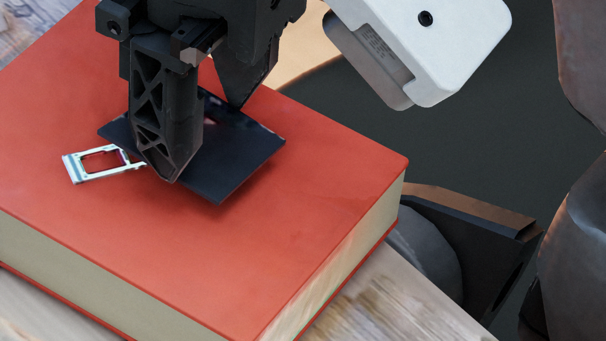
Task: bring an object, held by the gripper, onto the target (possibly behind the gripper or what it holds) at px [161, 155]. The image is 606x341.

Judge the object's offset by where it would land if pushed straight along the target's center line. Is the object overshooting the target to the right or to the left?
right
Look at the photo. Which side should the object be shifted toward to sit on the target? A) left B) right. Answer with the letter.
A
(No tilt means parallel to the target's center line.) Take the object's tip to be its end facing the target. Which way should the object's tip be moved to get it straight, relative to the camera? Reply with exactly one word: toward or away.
toward
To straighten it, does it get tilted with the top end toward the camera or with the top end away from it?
Top away
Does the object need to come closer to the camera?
No.
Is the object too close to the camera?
Yes.
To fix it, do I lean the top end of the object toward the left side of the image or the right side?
Left side
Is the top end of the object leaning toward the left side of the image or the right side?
Right side
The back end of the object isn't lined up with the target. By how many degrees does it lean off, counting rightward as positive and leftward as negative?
+5°
